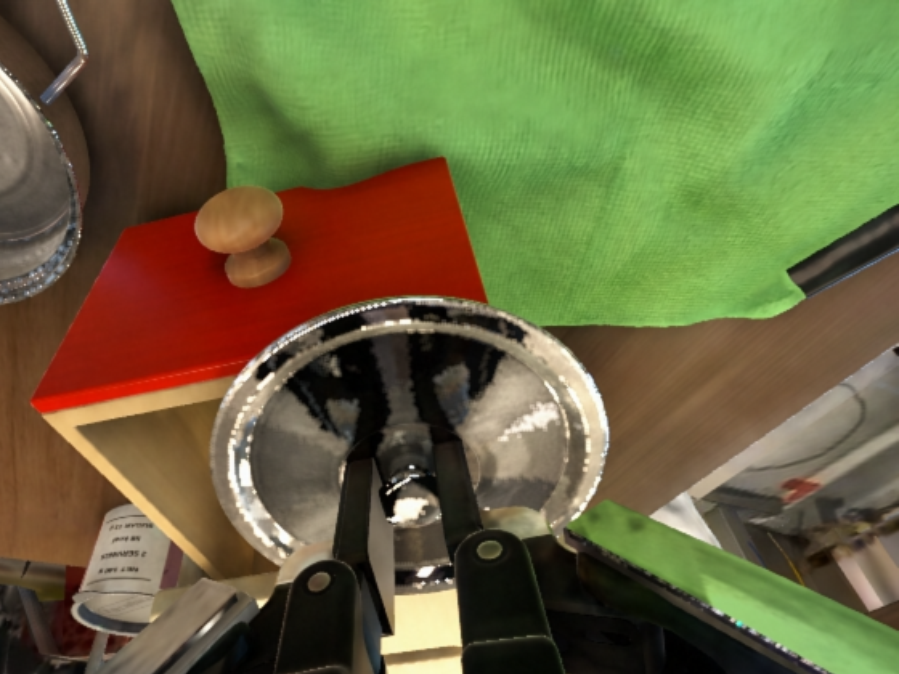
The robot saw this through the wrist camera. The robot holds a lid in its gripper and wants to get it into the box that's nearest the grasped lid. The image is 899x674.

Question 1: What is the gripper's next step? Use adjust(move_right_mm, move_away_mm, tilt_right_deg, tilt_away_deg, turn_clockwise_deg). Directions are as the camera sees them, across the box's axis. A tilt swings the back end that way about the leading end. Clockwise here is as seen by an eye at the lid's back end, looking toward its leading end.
adjust(-22.7, 36.4, 0, 12, 0)
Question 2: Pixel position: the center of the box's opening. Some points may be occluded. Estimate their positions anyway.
[329, 506]
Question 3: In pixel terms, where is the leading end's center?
[409, 468]
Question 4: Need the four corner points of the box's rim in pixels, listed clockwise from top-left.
[72, 426], [472, 349], [503, 560], [247, 597]
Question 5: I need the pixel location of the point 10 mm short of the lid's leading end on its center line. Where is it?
[412, 496]
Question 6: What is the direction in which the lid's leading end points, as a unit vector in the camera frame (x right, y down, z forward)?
[-0.04, -0.57, 0.82]
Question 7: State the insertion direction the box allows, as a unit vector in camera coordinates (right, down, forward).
[-0.05, -0.72, 0.69]
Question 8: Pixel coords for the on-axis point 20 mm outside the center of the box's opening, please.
[328, 566]
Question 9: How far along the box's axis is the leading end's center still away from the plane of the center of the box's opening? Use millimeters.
11.5 mm
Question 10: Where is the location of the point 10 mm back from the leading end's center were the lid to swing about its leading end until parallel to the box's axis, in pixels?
[412, 502]
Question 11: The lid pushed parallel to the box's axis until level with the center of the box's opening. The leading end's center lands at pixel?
[405, 432]
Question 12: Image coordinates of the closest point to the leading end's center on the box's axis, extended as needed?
[329, 540]
